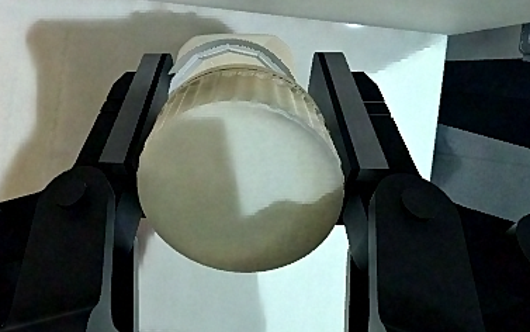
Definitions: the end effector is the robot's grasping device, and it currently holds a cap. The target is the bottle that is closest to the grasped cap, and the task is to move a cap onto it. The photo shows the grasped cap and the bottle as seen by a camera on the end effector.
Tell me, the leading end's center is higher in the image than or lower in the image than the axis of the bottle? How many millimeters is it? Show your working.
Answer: Leading end at (240, 143), bottle at (229, 110)
Gap along the axis ≈ 7.6 mm
Pushed straight on, it lands at (240, 136)
Its miss has a component of 26.3 px toward the bottom of the picture
Scale that way ≈ 3.74 px/mm
Offset = 26.3 / 3.74 = 7.0 mm
Answer: Lower, 7.0 mm

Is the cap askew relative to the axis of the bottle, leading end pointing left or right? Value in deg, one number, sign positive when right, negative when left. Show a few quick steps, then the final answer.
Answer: Leading end at (240, 143)
10 mm back along its center line: (239, 167)
If it were straight, that would be at (240, 153)
The difference has a component of 1.2 px left
At about 4.67 px/mm, that's 1.2 / 4.67 = 0.3 mm
Its tail end leans asin(0.3 / 10) = 2° that way, so its leading end points right
Answer: 2

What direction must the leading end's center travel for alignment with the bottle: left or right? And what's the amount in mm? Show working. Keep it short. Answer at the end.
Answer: Leading end at (240, 143), bottle at (229, 110)
Gap along the axis ≈ 7.6 mm
Pushed straight on, it lands at (240, 136)
Its miss has a component of 10.6 px right
Scale that way ≈ 3.73 px/mm
Offset = 10.6 / 3.73 = 2.8 mm
Answer: Left, 2.8 mm

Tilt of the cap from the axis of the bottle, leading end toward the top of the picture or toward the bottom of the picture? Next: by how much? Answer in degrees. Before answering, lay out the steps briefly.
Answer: Leading end at (240, 143)
10 mm back along its center line: (239, 167)
If it were straight, that would be at (240, 153)
The difference has a component of 14.5 px toward the bottom of the picture
At about 4.68 px/mm, that's 14.5 / 4.68 = 3.1 mm
Its tail end leans asin(3.1 / 10) = 18° that way, so its leading end points toward the top of the picture
Answer: Up, 18°
